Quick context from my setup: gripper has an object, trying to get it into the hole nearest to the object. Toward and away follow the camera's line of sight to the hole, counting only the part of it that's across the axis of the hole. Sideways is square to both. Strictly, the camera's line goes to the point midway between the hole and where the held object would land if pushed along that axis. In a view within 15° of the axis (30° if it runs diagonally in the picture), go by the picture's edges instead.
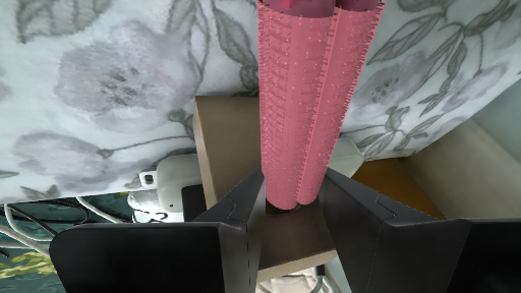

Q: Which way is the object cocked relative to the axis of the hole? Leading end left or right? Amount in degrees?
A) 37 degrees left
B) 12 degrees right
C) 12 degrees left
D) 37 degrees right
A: B
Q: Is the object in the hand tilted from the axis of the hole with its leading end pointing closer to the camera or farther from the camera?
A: Farther
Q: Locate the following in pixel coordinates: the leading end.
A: [290, 185]
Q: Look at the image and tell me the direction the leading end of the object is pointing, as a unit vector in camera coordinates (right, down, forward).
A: [0.02, 0.63, 0.78]
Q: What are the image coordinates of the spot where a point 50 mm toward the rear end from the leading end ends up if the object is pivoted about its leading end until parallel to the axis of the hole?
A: [341, 104]
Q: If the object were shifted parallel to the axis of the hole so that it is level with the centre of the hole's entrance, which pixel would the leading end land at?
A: [285, 192]
